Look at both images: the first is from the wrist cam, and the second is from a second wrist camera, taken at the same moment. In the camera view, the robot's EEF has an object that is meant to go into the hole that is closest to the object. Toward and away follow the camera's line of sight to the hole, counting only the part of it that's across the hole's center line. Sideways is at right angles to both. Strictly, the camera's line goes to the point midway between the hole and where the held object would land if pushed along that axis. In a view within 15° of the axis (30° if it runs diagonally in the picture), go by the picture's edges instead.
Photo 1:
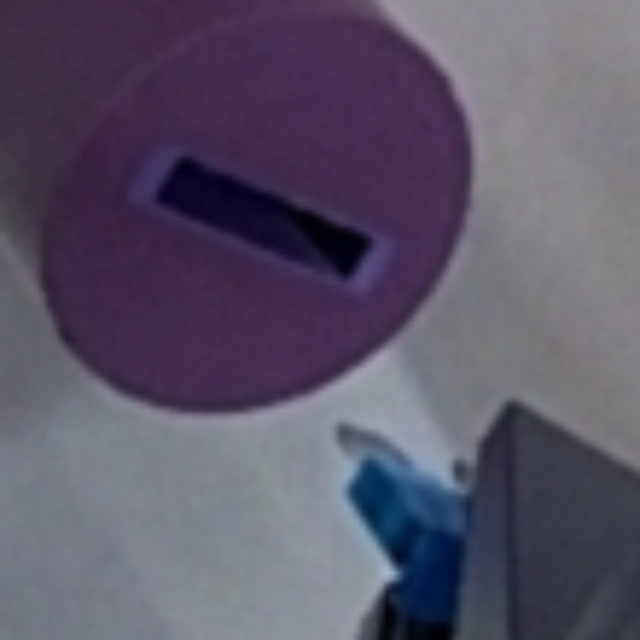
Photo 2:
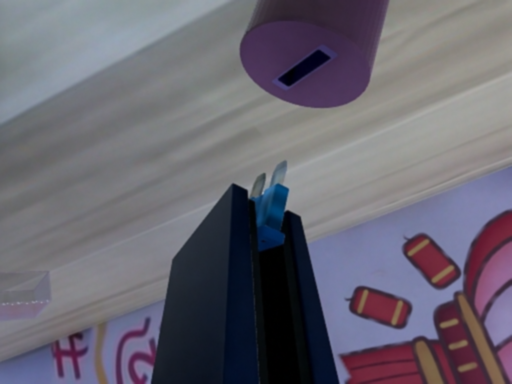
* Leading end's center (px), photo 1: (417,451)
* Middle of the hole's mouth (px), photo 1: (265,221)
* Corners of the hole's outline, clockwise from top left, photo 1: (180,155), (375,239), (346,283), (150,202)
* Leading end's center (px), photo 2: (271,169)
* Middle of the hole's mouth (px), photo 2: (302,69)
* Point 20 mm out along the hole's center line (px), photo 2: (281,136)
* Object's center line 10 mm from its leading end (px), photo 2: (260,209)
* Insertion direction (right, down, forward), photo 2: [0.28, -0.89, 0.37]
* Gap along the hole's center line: 30.0 mm
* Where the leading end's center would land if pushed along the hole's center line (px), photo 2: (304,63)
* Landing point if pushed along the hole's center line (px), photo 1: (233,223)
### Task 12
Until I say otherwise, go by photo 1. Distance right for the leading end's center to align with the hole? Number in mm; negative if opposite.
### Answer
1.9
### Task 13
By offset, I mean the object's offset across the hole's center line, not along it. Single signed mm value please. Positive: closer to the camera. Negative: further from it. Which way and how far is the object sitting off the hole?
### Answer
1.6
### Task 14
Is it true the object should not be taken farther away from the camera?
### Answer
No
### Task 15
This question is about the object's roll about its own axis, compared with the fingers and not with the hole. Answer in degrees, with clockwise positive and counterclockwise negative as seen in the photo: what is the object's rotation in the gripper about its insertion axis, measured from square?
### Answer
-2°
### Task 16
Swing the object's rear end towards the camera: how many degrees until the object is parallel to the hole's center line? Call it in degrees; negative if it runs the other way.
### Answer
-3
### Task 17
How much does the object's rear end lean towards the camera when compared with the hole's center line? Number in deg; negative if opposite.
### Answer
3
